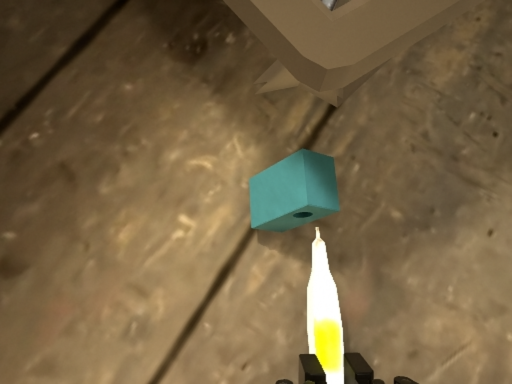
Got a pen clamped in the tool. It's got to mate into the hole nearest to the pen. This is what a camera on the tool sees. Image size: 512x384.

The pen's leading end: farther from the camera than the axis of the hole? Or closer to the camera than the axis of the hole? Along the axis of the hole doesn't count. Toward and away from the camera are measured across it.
Farther
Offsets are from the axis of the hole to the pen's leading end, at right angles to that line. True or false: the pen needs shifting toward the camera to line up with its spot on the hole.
True
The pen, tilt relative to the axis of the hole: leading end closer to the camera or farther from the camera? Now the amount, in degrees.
0°
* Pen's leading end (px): (317, 227)
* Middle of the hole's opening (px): (302, 214)
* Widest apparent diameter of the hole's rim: 20 px
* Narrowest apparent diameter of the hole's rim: 6 px
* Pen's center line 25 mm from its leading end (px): (321, 279)
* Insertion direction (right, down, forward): [-0.05, -0.94, 0.34]
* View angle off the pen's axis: 75°
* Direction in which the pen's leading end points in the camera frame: [-0.03, -0.94, 0.33]
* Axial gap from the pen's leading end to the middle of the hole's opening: 5.6 mm
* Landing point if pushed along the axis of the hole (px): (316, 216)
